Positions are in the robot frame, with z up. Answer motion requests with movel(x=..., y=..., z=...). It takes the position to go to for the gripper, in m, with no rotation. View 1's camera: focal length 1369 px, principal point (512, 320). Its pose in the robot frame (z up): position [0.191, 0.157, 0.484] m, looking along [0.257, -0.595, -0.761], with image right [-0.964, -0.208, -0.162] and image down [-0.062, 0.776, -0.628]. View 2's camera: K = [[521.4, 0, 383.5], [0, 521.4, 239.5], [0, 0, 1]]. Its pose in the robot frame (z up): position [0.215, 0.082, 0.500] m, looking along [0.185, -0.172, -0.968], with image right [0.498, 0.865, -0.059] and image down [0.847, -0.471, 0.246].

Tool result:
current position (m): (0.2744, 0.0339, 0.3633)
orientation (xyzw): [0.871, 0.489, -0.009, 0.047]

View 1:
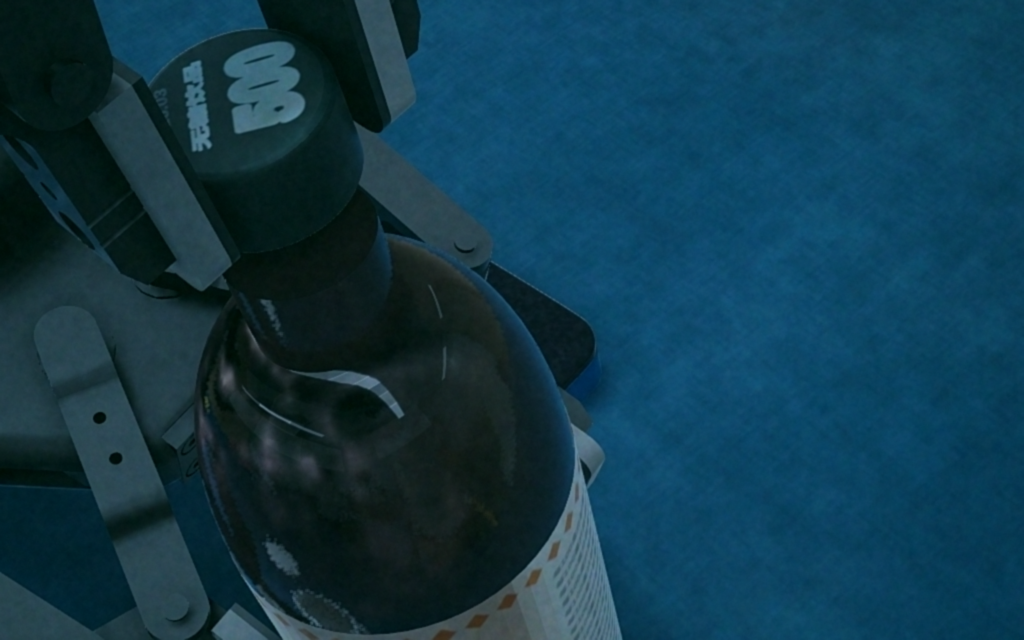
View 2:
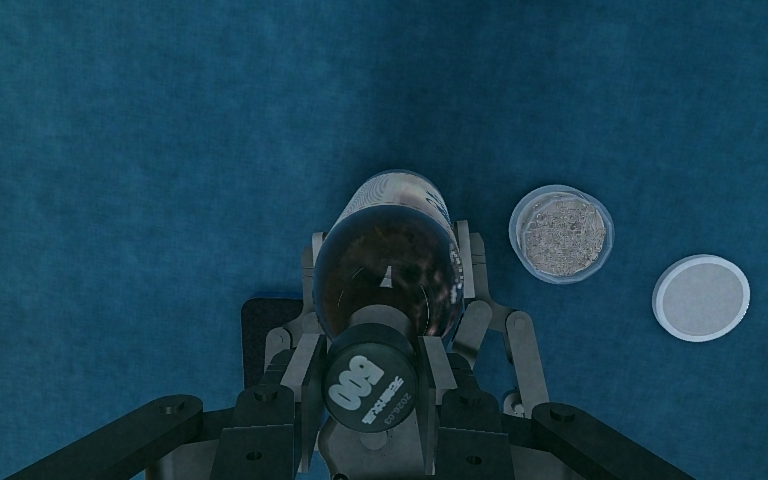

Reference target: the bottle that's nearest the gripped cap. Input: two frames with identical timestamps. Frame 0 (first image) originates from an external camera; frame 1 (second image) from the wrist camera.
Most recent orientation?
[0.871, 0.489, -0.009, 0.047]
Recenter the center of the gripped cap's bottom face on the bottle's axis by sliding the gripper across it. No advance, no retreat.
movel(x=0.2712, y=0.0380, z=0.3633)
